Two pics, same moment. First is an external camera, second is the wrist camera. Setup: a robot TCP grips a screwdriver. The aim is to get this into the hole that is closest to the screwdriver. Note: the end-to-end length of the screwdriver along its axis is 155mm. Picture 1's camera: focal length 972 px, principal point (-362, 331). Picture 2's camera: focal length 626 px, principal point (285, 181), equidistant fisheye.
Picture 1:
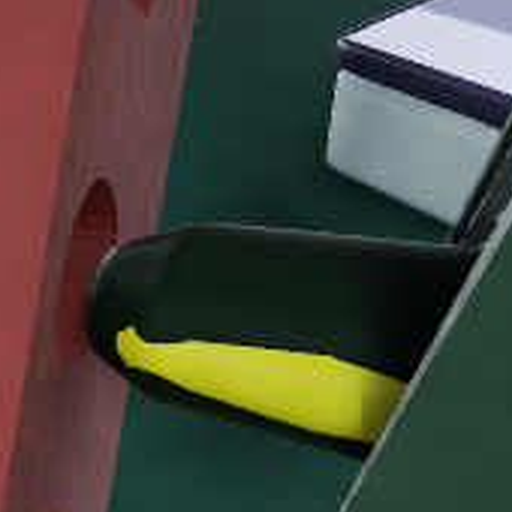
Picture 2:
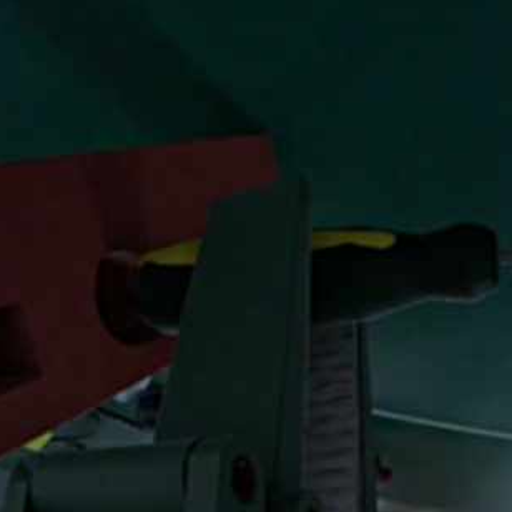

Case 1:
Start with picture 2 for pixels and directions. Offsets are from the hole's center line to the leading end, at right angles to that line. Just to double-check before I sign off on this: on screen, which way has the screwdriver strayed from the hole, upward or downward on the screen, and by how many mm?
Upward, 1.7 mm
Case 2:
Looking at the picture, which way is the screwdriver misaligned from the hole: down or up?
Up
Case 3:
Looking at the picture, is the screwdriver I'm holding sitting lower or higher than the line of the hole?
higher
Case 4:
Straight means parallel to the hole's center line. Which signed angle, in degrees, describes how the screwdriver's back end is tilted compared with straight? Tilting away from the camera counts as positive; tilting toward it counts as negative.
+4°
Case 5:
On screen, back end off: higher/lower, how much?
Lower, 5°
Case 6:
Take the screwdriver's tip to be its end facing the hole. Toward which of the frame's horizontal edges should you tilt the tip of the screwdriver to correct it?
Toward the bottom edge
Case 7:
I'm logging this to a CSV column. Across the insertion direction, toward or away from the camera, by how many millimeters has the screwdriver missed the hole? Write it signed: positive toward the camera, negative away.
-2.4
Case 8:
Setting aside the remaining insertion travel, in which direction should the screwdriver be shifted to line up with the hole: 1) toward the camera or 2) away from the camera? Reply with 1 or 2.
1
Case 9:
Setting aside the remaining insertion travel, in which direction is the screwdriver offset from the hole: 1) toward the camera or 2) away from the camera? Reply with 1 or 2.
2
